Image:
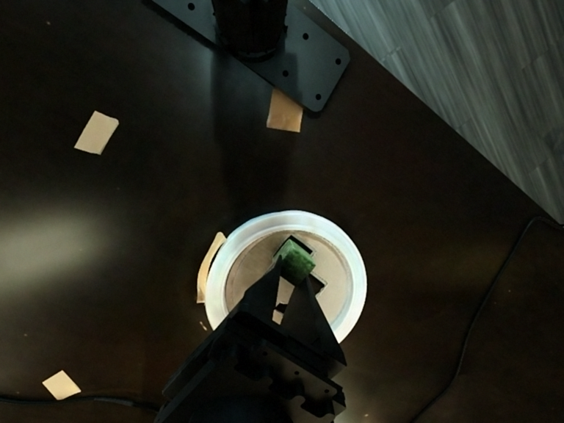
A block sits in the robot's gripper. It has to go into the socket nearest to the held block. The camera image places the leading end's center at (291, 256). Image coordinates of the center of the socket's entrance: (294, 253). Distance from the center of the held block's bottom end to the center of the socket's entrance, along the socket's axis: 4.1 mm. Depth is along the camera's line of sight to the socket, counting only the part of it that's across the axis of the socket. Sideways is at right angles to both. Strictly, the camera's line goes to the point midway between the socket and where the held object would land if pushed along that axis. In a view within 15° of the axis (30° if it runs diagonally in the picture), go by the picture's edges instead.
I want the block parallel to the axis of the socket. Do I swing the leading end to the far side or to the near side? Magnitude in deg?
near side, 1°
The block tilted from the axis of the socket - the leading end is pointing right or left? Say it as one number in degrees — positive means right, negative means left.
2
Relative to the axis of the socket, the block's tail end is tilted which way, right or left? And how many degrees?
left, 2°
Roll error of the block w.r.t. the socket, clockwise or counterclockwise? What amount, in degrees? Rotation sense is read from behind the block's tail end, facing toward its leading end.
clockwise, 2°
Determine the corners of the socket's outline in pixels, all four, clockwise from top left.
(291, 232), (316, 250), (298, 274), (272, 257)
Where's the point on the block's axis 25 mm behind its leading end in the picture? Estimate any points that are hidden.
(294, 266)
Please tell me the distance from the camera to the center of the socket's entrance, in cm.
21.9 cm
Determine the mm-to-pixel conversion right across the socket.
0.9
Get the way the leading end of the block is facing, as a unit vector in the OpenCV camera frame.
[-0.09, -0.15, 0.99]
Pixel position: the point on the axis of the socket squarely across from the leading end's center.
(295, 255)
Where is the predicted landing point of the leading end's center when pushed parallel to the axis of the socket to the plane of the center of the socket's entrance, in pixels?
(290, 255)
